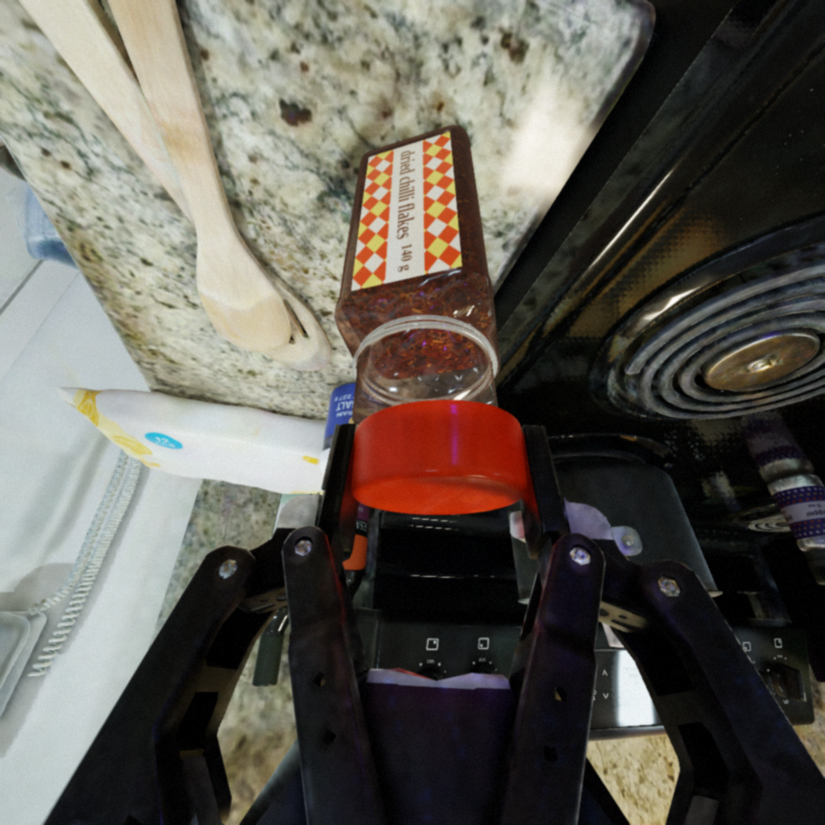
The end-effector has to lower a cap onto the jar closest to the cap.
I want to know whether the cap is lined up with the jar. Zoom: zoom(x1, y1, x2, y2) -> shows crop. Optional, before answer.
zoom(270, 270, 610, 610)
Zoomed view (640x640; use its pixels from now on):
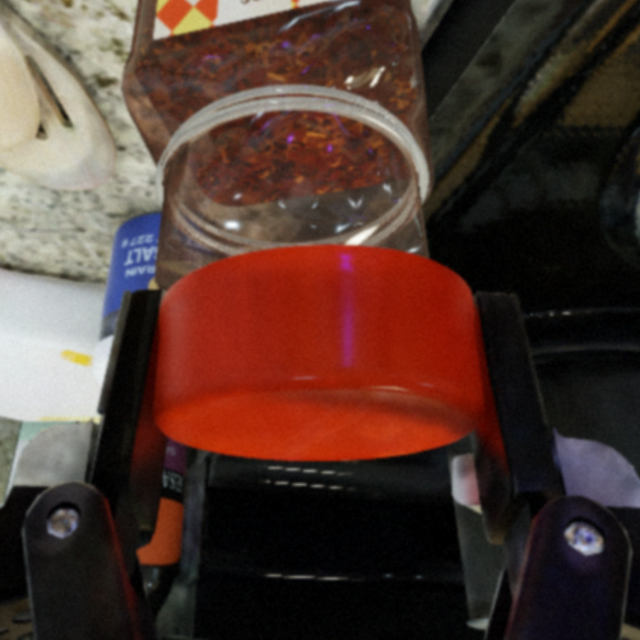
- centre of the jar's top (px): (291, 286)
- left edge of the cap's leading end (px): (162, 314)
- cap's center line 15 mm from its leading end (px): (315, 392)
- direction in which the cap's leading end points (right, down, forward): [0.01, -0.90, 0.44]
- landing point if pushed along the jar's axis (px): (313, 292)

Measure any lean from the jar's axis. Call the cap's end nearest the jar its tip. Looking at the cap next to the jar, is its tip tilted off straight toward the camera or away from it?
Its tip is tilted off toward the camera.

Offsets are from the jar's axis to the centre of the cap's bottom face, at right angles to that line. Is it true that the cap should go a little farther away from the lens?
No

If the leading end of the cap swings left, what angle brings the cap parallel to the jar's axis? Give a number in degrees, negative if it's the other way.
0

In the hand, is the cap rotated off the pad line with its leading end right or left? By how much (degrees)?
1 deg left

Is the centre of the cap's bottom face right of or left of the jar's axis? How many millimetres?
4.0 mm right
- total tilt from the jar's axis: 4 deg
